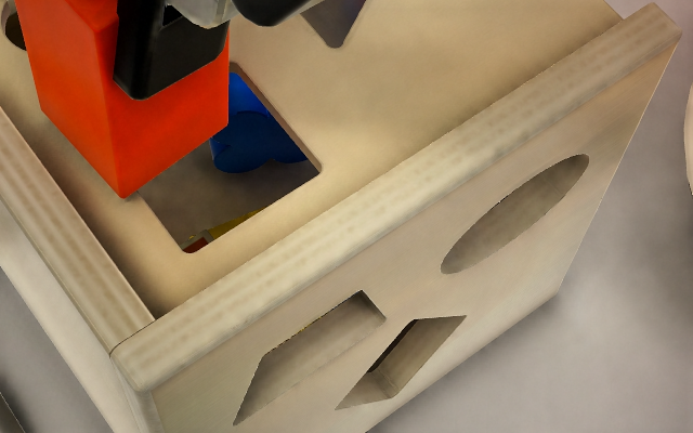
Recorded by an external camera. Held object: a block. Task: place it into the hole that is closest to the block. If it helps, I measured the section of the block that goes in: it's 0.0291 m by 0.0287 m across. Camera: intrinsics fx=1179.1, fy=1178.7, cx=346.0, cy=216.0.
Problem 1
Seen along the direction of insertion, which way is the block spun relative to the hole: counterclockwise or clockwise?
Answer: It's spun counterclockwise.
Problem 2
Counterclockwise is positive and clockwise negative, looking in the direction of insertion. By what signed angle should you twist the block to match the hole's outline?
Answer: -6°
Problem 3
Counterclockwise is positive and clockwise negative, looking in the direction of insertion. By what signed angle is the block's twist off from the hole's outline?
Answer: +6°
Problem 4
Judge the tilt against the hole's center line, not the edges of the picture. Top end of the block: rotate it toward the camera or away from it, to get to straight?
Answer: Away
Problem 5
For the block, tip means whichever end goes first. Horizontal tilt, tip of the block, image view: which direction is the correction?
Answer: Right
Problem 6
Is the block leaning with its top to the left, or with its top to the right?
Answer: Top to the right
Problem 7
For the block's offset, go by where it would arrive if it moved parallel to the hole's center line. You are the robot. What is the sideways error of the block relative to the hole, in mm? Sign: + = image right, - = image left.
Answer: -14.4 mm
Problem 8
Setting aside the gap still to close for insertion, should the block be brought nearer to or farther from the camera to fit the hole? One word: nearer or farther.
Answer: nearer
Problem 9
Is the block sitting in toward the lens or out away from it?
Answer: out
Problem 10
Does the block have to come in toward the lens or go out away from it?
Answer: in
